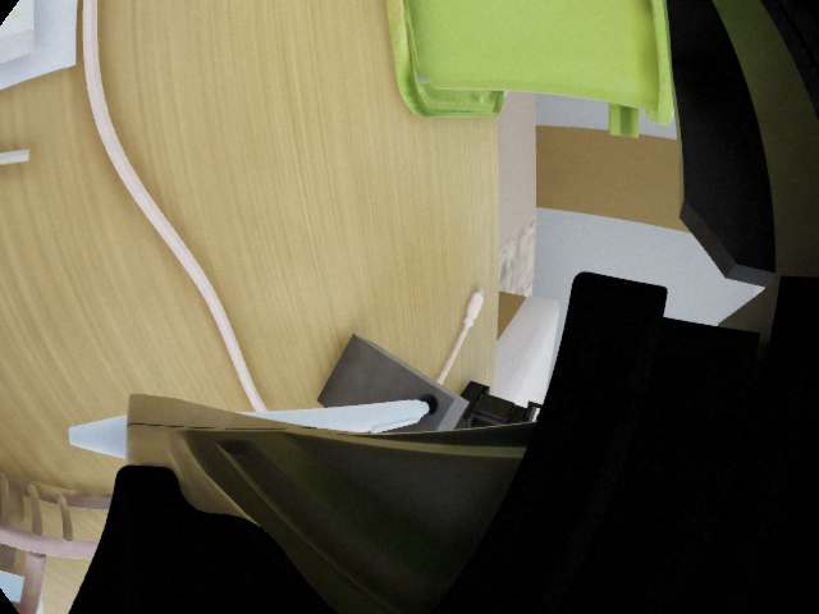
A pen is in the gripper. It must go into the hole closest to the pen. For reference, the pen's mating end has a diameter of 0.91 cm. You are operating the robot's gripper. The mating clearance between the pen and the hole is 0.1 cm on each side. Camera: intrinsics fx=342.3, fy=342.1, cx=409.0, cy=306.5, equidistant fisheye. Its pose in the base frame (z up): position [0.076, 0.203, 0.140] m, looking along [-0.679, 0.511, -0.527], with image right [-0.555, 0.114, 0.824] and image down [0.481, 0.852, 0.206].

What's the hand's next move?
Tilt the pen's back end 7° up in the image, pivoting on its leading end. Shift the pen 2.0 mm up in the image and 1.2 mm towards the camera. Then guide it straight in.
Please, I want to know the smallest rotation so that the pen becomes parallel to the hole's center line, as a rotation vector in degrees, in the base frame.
[2, 2, -7]
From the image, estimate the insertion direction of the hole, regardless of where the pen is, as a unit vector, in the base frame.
[-0.67, 0.74, 0.00]
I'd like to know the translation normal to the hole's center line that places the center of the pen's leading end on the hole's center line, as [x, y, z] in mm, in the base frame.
[-1.6, -1.5, 0.7]
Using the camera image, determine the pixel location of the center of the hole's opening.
(427, 404)
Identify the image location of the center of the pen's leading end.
(423, 408)
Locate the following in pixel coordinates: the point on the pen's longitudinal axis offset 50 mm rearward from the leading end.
(367, 417)
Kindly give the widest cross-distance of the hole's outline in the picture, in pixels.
22 px
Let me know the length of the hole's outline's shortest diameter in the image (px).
20 px
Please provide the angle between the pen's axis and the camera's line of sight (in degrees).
25°
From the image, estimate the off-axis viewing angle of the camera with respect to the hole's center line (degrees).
25°
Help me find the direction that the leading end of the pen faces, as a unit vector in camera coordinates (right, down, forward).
[0.44, 0.19, 0.88]
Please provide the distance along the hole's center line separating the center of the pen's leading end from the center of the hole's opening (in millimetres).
1.5 mm
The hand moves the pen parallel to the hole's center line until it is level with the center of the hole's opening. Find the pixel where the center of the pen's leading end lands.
(424, 408)
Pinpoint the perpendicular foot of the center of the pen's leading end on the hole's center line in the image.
(425, 404)
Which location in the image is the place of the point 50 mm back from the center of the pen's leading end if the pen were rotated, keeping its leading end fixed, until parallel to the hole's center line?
(366, 400)
